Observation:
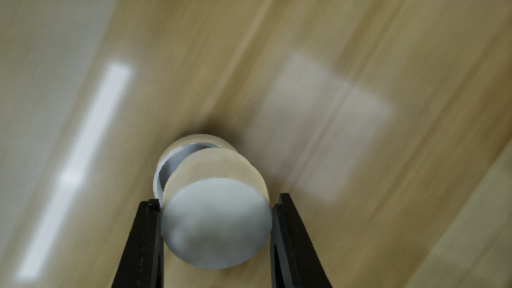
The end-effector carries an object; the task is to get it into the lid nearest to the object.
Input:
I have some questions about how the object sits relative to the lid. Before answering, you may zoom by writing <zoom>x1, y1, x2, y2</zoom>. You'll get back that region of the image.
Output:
<zoom>80, 78, 290, 288</zoom>
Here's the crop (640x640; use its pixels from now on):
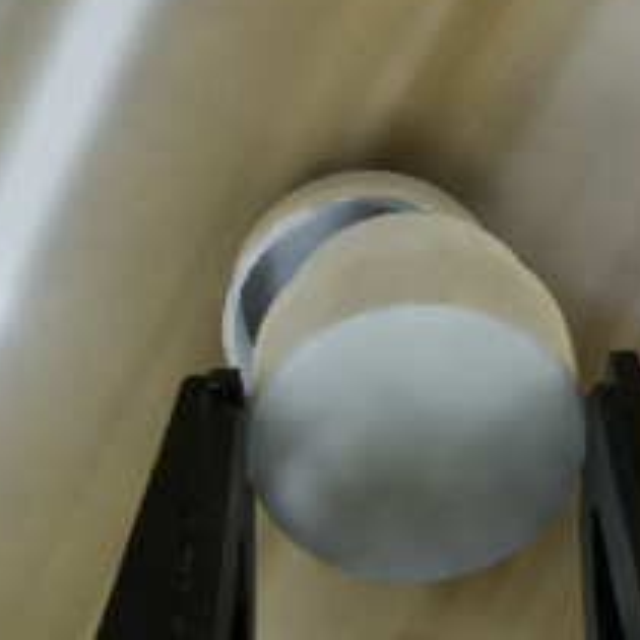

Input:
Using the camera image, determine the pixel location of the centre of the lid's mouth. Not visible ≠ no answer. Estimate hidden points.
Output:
(368, 332)

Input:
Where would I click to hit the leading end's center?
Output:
(411, 325)

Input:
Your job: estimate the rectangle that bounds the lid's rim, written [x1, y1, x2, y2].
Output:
[234, 207, 499, 449]

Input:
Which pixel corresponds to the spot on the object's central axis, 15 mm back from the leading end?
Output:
(415, 400)

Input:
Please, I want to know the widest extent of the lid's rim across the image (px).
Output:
266

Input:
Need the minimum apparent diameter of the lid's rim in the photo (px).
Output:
240

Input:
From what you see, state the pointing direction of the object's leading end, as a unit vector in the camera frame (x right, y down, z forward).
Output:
[-0.11, -0.43, 0.89]

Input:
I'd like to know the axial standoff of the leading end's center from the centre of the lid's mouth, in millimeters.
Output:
5

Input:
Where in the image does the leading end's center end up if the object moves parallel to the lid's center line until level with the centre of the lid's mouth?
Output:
(410, 308)

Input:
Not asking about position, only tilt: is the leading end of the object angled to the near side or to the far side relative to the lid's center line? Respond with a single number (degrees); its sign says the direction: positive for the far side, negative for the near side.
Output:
-7

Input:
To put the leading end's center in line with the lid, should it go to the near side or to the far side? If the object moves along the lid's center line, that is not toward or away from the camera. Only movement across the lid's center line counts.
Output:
far side

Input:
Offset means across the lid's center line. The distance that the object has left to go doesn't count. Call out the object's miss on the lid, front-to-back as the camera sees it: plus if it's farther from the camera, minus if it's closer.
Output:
-3 mm
